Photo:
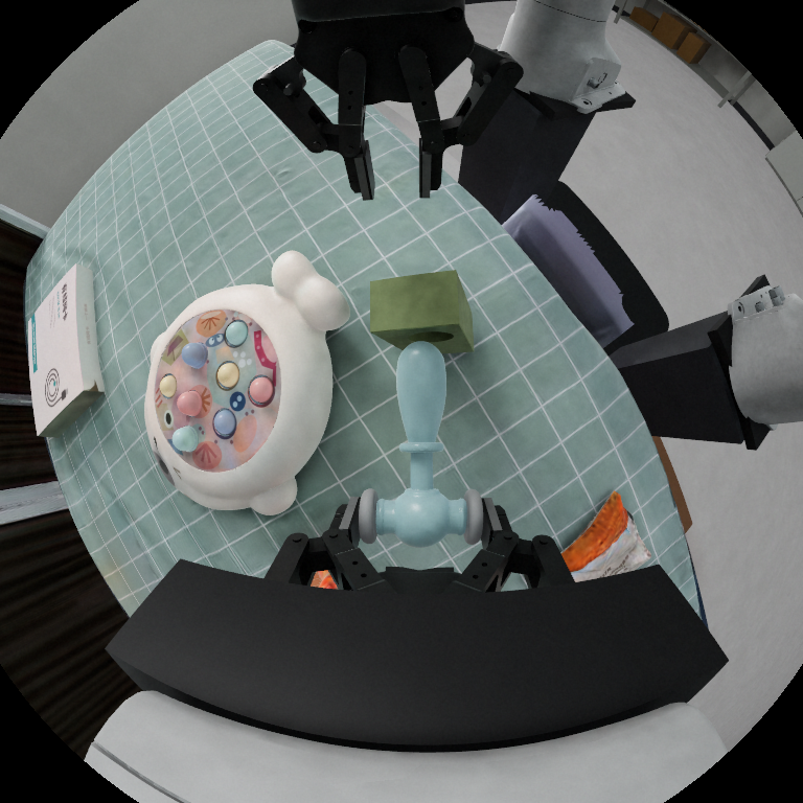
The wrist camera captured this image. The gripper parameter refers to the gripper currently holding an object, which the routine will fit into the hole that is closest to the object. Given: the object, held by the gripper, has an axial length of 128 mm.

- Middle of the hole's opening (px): [430, 337]
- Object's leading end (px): [420, 342]
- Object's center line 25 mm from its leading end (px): [421, 380]
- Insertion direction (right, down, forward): [-0.02, -1.00, 0.03]
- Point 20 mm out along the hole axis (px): [431, 367]
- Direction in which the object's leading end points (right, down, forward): [0.01, -0.99, 0.14]
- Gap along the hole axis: 5 mm
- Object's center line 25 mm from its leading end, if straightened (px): [421, 381]
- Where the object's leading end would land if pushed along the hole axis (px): [420, 335]
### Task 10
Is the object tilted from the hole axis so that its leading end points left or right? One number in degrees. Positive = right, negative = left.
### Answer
1.2
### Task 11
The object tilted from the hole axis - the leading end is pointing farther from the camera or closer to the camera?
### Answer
Farther
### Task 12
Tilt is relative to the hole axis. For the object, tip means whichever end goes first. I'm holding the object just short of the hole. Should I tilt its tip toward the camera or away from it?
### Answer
Toward the camera.
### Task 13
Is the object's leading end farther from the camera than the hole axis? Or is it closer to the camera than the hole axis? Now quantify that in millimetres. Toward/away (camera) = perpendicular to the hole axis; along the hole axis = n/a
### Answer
Hard to tell from this view: probably between 11 mm closer and 2 mm farther. I'd look again from closer, or from another side.
